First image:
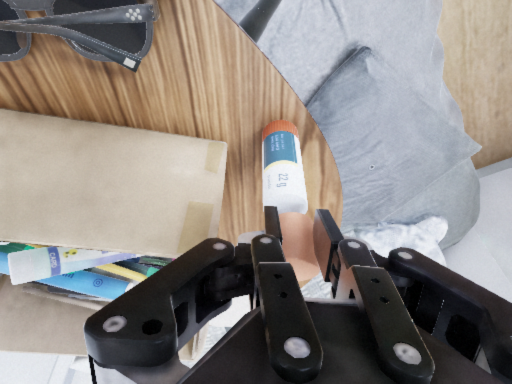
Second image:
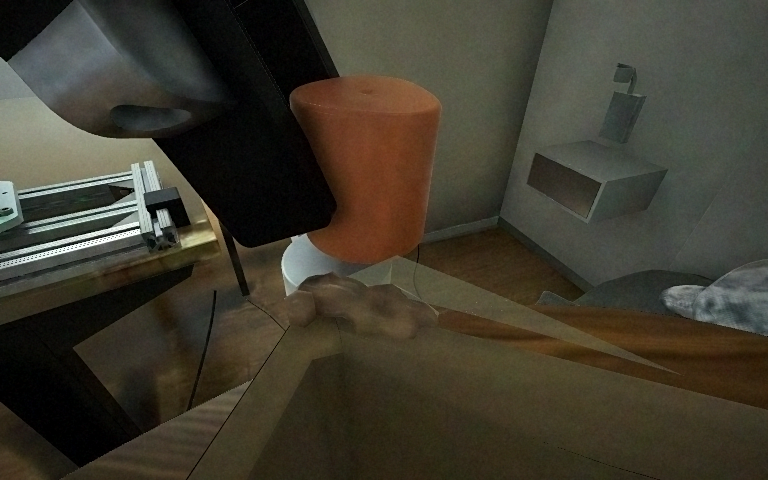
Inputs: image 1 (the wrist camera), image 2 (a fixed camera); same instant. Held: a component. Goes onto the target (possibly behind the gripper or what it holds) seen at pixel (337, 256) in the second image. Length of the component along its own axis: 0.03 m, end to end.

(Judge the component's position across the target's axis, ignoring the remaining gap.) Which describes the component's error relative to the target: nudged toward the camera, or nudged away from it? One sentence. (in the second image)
It's nudged away from the camera.
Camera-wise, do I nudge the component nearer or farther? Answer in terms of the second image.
nearer
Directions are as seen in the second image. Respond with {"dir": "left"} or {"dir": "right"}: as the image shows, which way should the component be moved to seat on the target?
{"dir": "left"}
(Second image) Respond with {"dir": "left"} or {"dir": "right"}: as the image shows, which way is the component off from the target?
{"dir": "right"}
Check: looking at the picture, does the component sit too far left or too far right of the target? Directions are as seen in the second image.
Too far right
